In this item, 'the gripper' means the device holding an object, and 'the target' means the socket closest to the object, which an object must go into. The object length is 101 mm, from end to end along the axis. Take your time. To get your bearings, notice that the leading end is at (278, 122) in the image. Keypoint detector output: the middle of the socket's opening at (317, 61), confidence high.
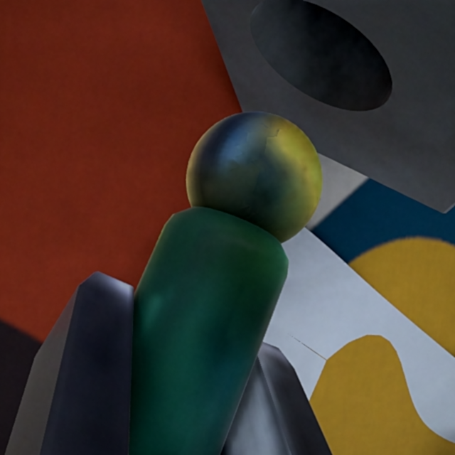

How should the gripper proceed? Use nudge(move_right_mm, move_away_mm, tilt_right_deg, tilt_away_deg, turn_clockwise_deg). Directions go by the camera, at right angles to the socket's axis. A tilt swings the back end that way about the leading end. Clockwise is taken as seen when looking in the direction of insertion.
nudge(0.3, -0.5, -9, 6, 0)
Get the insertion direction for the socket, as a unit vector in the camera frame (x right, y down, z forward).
[0.52, -0.85, 0.07]
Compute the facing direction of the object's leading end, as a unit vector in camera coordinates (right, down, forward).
[0.37, -0.91, 0.17]
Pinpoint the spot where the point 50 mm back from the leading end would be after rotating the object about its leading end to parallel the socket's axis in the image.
(141, 343)
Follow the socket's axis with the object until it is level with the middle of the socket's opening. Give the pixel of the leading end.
(315, 61)
